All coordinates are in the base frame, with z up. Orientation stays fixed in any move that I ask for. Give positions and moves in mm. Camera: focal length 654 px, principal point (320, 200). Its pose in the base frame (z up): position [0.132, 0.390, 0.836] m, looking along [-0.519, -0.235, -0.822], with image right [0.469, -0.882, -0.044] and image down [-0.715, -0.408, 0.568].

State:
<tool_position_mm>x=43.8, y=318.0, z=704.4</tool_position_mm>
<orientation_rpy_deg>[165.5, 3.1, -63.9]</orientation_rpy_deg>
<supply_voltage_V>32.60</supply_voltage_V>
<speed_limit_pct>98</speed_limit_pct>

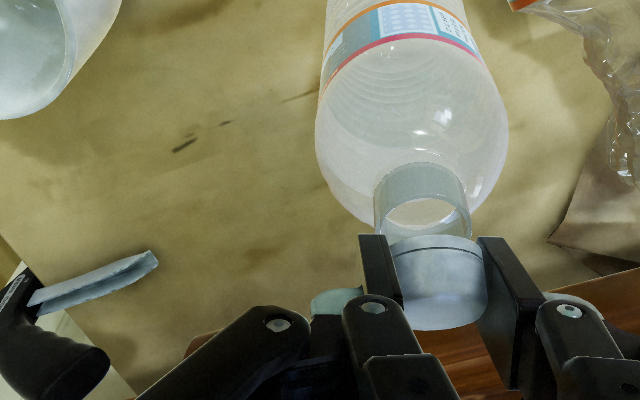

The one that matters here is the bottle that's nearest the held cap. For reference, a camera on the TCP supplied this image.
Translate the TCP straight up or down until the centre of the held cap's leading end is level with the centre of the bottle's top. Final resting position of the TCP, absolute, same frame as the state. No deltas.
x=43.8, y=318.0, z=694.2

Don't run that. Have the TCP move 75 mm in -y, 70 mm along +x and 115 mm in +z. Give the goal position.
x=113.8, y=243.0, z=819.4
